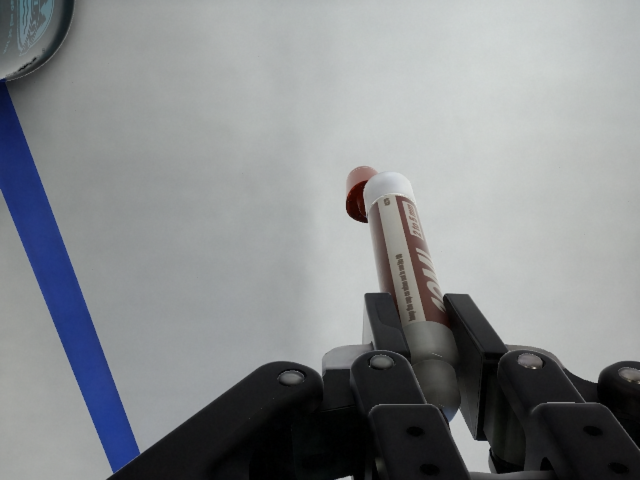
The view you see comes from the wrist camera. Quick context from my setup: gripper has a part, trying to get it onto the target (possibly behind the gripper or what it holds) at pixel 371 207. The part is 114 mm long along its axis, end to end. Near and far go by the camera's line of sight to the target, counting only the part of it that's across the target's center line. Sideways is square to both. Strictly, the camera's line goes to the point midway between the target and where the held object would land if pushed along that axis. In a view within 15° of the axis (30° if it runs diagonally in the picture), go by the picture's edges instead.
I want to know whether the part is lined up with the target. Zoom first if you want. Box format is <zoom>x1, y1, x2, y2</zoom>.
<zoom>310, 120, 440, 250</zoom>
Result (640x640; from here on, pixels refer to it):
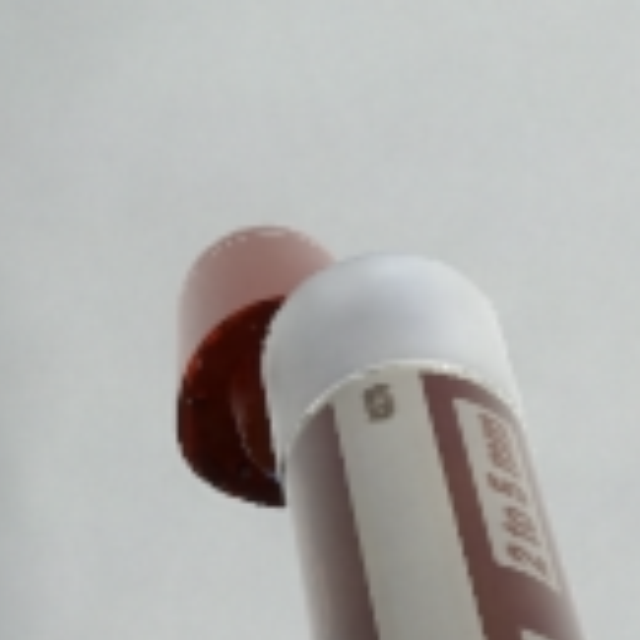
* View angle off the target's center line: 23.2°
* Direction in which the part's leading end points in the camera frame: [-0.02, -0.55, 0.83]

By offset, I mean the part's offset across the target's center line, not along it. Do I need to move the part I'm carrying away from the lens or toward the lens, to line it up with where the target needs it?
I need to move it away from the lens.

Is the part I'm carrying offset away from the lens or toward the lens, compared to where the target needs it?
It's offset toward the lens.

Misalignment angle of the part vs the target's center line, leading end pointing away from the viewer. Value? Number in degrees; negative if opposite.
-7.6

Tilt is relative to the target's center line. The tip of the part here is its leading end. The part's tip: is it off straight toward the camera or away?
Toward, by 7.6°.
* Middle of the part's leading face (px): (381, 356)

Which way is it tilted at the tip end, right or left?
right

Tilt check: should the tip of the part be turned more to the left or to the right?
left
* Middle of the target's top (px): (301, 430)

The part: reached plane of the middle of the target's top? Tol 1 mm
No
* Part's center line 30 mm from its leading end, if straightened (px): (445, 519)
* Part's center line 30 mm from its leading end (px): (431, 578)
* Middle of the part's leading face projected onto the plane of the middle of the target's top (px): (365, 317)
